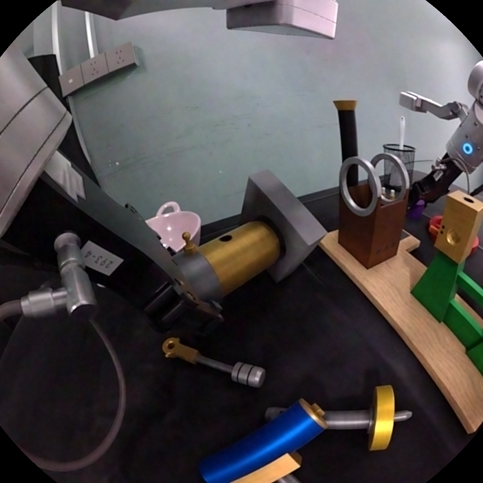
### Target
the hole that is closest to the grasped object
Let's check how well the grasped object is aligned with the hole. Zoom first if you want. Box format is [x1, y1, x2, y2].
[180, 180, 320, 320]
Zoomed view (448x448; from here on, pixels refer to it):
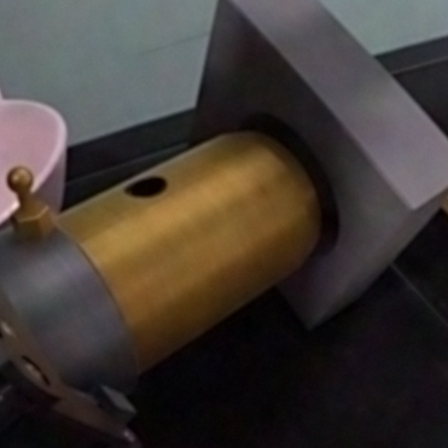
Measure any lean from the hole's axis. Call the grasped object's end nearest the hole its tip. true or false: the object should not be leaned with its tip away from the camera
true
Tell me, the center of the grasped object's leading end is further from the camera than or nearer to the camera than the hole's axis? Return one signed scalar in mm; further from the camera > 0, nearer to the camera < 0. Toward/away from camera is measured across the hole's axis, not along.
4.3
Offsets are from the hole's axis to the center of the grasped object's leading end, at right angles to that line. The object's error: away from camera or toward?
Away from the camera.
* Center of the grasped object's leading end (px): [268, 196]
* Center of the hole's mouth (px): [284, 186]
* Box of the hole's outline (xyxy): [236, 111, 339, 257]
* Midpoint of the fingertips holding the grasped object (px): [30, 335]
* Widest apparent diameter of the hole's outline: 161 px
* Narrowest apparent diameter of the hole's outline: 77 px
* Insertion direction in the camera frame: [0.82, -0.43, 0.36]
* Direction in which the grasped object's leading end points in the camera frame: [0.75, -0.40, 0.52]
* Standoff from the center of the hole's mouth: 5.0 mm
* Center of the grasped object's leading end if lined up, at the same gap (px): [273, 193]
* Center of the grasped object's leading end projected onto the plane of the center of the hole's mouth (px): [279, 190]
